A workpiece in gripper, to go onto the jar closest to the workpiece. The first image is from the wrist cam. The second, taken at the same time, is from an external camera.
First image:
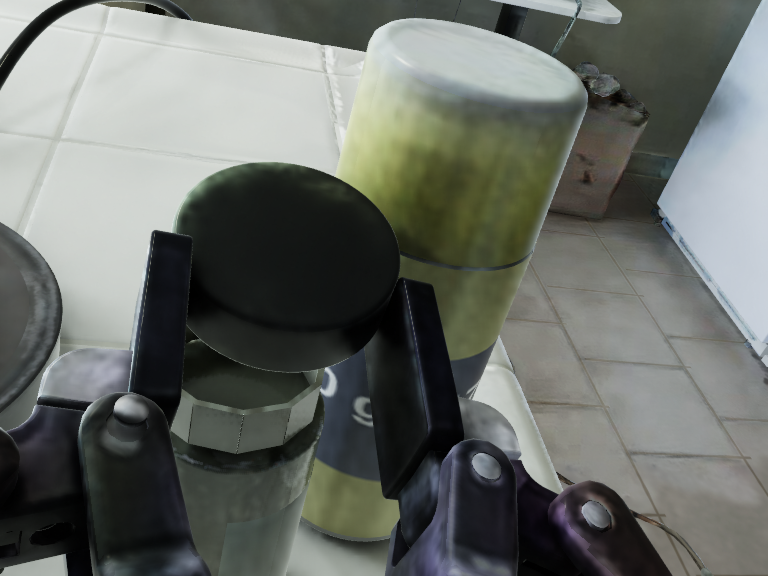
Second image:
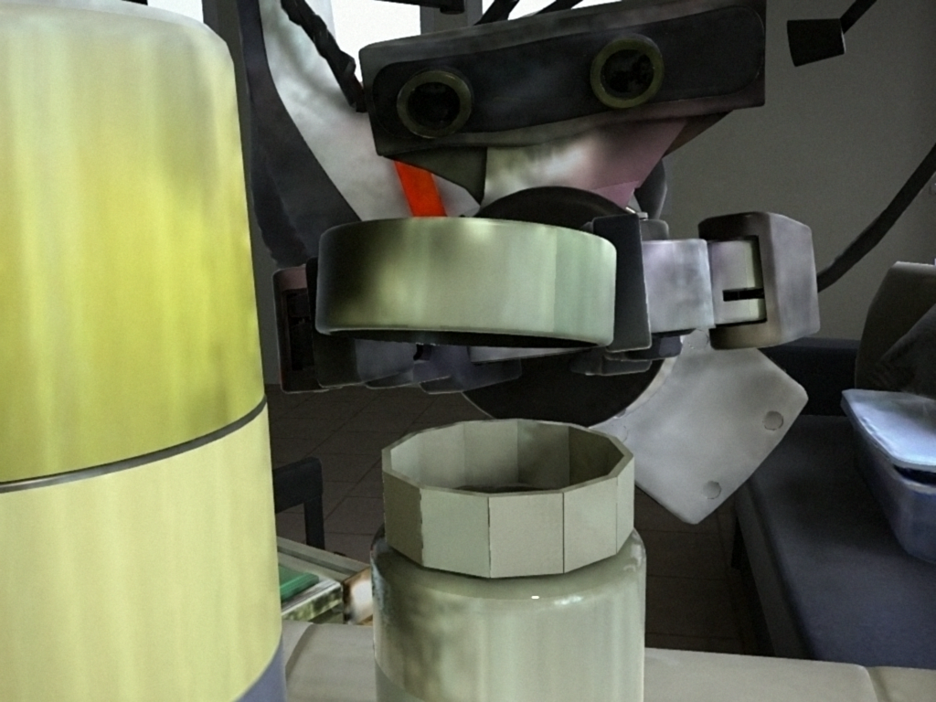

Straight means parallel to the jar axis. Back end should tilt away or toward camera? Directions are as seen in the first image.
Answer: away
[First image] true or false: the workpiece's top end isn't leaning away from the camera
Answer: true
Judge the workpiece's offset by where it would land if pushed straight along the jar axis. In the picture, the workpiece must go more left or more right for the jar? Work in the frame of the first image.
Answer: More left
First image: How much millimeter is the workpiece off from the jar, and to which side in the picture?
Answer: 5.5 mm to the right
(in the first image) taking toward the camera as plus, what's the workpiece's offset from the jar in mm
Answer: -1.6 mm
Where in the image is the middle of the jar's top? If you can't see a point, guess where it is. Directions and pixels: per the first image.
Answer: (240, 349)
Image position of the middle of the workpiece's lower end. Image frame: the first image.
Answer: (279, 284)
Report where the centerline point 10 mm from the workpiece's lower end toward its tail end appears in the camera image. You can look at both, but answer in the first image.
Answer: (286, 252)
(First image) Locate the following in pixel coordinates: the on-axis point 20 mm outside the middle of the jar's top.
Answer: (253, 275)
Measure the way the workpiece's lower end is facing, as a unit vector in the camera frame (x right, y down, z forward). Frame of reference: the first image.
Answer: [-0.23, 0.63, 0.74]
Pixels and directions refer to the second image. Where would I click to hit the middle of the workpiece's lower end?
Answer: (463, 339)
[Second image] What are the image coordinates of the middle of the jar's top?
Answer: (504, 452)
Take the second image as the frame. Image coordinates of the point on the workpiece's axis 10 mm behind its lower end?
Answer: (466, 273)
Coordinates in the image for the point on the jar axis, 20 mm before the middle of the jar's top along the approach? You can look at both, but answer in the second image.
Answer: (501, 323)
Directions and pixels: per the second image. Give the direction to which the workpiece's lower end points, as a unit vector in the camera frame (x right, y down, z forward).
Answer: [-0.05, 1.00, -0.04]
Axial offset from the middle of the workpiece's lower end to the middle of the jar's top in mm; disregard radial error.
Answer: 17.6 mm
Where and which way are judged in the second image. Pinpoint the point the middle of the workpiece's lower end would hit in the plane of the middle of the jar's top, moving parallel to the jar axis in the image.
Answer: (466, 453)
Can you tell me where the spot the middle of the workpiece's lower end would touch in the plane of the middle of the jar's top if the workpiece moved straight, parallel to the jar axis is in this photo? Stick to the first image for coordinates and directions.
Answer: (267, 349)
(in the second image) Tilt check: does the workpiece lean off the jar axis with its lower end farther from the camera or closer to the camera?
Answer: Closer
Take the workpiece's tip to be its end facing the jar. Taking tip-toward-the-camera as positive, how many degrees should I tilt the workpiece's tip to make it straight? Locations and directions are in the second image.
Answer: -14 degrees
